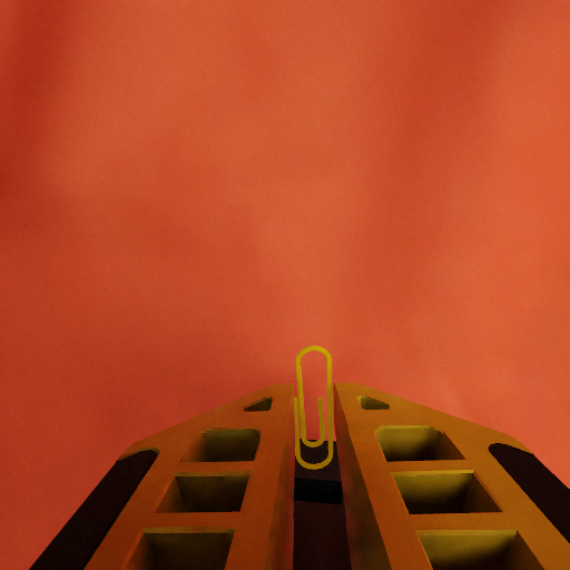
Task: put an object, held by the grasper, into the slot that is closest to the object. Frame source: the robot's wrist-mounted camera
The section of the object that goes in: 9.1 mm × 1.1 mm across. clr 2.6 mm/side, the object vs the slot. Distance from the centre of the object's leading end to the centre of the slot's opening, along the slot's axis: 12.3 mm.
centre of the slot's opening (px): (316, 490)
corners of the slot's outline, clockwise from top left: (290, 477), (344, 481), (343, 505), (287, 499)
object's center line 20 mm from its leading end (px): (311, 402)
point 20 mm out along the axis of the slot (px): (313, 441)
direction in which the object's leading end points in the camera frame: [0.07, 0.91, 0.41]
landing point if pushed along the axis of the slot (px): (316, 497)
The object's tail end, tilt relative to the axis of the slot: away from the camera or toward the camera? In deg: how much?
8 deg away
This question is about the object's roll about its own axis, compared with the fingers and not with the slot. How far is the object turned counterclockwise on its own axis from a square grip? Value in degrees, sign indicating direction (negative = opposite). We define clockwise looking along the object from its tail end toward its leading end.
2
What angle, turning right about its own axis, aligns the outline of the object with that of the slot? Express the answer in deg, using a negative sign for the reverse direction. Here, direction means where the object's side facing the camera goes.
-9
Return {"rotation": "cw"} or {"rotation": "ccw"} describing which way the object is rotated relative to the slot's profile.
{"rotation": "ccw"}
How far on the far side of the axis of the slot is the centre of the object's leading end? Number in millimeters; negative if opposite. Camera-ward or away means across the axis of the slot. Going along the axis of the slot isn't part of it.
-1.9
